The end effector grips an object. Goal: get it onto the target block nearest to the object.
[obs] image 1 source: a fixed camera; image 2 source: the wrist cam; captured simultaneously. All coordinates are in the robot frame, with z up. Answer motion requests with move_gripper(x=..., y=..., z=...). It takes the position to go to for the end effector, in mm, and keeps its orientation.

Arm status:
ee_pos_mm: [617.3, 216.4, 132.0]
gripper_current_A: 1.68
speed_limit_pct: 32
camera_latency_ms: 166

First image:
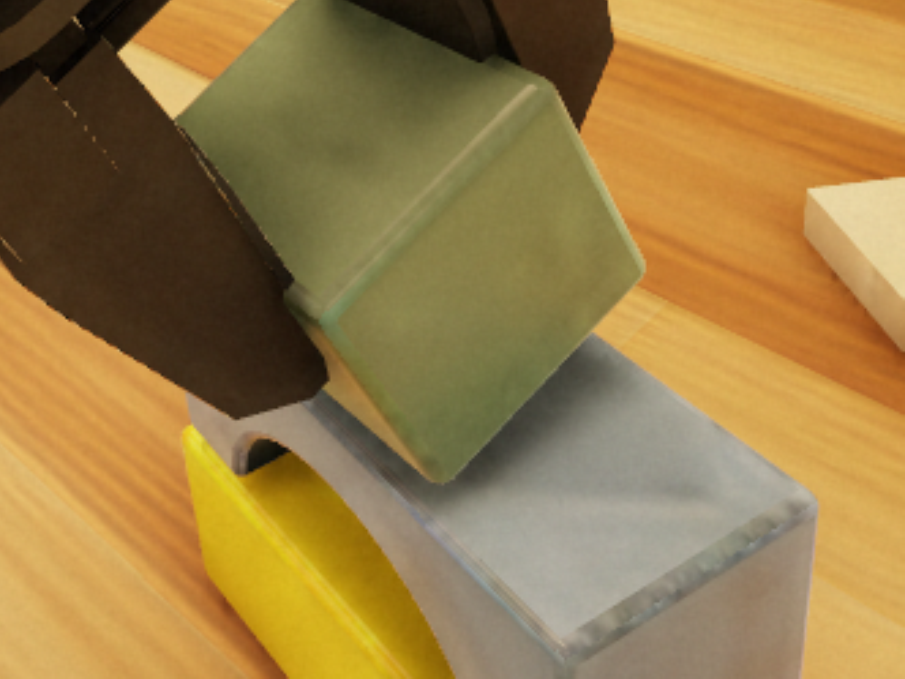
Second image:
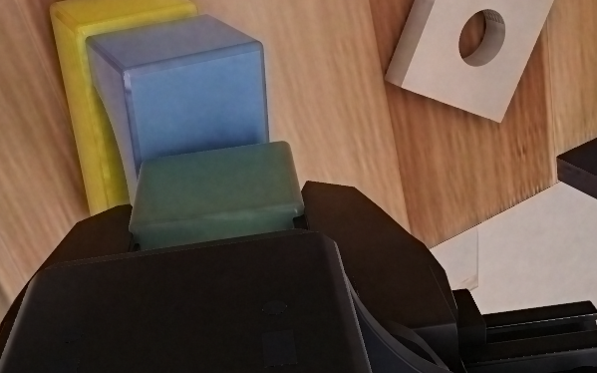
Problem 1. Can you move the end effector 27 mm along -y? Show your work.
Now at [617.3, 216.4, 132.0]
Move by [0.0, -27.0, 0.0]
x: 617.3 + 0.0 = 617.3
y: 216.4 - 27.0 = 189.4
z: 132.0 + 0.0 = 132.0
Final answer: move_gripper(x=617.3, y=189.4, z=132.0)
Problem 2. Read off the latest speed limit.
32%
